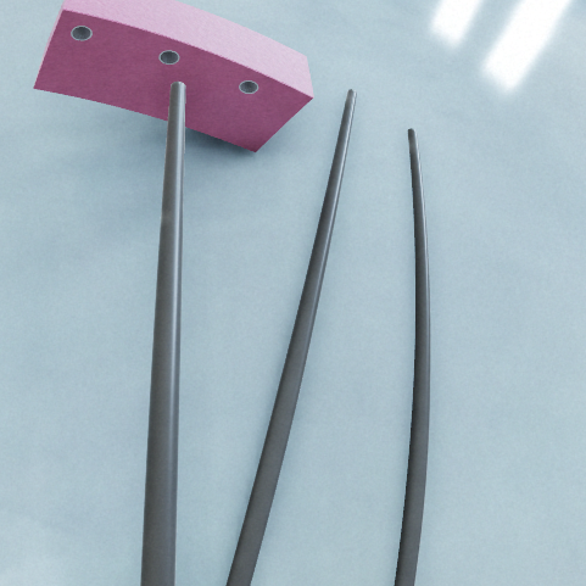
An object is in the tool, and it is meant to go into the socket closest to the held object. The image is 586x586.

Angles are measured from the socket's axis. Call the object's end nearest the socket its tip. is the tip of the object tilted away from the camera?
yes

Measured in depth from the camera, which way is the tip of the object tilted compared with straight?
Away from the camera

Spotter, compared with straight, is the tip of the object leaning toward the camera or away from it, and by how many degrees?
Away from the camera, 4°

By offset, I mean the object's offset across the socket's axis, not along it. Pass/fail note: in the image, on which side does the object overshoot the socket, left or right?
Right

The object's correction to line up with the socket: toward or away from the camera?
Away
